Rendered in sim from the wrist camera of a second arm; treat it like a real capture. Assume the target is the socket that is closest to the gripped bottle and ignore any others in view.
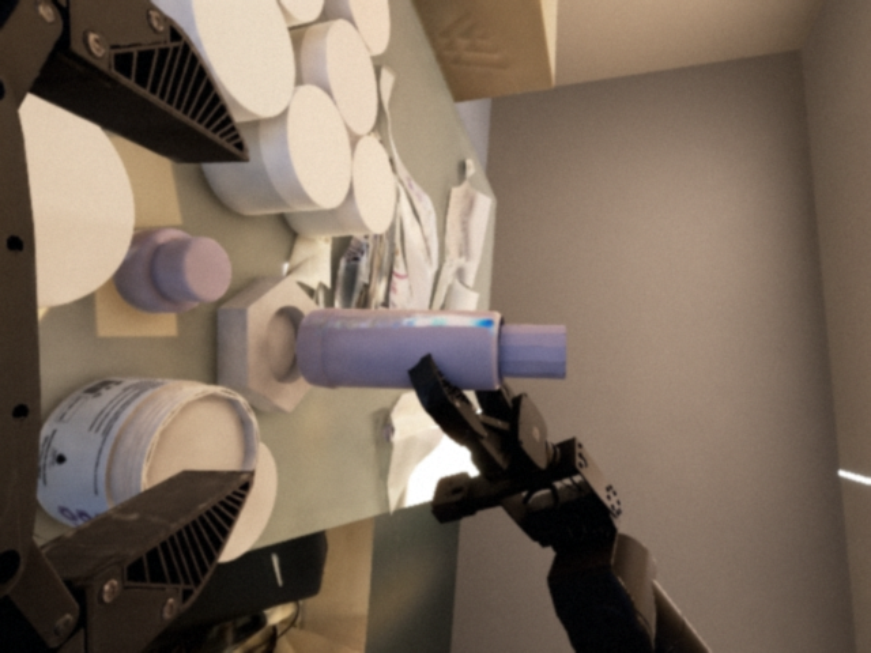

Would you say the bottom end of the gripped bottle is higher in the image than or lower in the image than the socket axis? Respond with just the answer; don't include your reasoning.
Lower
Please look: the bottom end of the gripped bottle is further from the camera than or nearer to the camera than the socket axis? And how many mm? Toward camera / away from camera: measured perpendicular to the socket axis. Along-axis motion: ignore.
2.8 mm nearer
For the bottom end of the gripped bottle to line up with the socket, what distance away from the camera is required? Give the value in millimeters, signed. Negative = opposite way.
2.8
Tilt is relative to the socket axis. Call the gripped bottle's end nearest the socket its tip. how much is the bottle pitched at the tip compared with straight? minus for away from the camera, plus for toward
+5°
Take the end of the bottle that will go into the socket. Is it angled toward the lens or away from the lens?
Toward the lens
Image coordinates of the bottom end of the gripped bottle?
(313, 347)
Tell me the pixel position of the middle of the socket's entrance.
(289, 344)
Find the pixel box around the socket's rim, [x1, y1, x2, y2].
[263, 305, 312, 383]
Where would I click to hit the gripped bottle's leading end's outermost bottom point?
(312, 383)
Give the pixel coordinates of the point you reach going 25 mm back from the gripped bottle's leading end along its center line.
(337, 347)
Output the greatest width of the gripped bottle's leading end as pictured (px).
72
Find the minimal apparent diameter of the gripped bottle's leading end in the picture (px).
35
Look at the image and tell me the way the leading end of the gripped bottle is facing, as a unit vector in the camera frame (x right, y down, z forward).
[-0.97, 0.00, 0.25]
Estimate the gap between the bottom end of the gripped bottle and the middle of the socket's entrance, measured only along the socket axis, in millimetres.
28.8
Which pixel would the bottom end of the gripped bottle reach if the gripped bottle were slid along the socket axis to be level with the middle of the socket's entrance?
(287, 346)
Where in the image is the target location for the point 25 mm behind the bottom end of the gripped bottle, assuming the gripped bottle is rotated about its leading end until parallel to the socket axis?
(336, 348)
